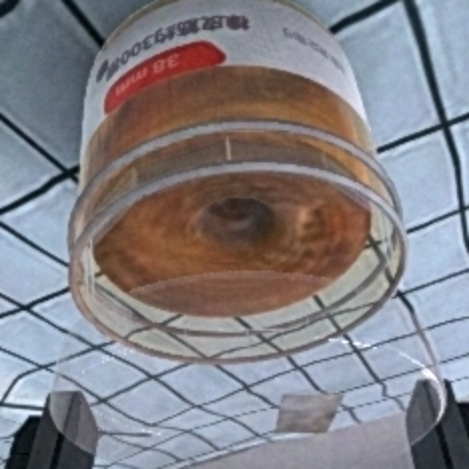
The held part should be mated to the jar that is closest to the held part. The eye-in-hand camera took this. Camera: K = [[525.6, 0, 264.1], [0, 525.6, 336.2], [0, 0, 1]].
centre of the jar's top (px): (243, 292)
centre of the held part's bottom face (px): (249, 381)
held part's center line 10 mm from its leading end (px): (250, 421)
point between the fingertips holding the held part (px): (250, 388)
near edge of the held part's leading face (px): (237, 270)
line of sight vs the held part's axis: 64°
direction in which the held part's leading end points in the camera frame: [-0.03, -0.86, 0.51]
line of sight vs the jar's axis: 56°
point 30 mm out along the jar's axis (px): (256, 403)
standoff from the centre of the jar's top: 23.0 mm
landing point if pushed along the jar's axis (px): (240, 300)
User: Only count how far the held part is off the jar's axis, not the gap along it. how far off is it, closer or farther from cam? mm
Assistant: farther, 3.6 mm
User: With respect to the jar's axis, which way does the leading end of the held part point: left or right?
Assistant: right
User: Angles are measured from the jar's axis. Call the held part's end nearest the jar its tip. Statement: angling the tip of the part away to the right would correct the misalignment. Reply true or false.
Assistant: false
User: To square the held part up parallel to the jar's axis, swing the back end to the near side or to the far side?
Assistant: far side
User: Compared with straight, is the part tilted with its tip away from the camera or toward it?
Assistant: It's tilted with its tip away from the camera.
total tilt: 5°
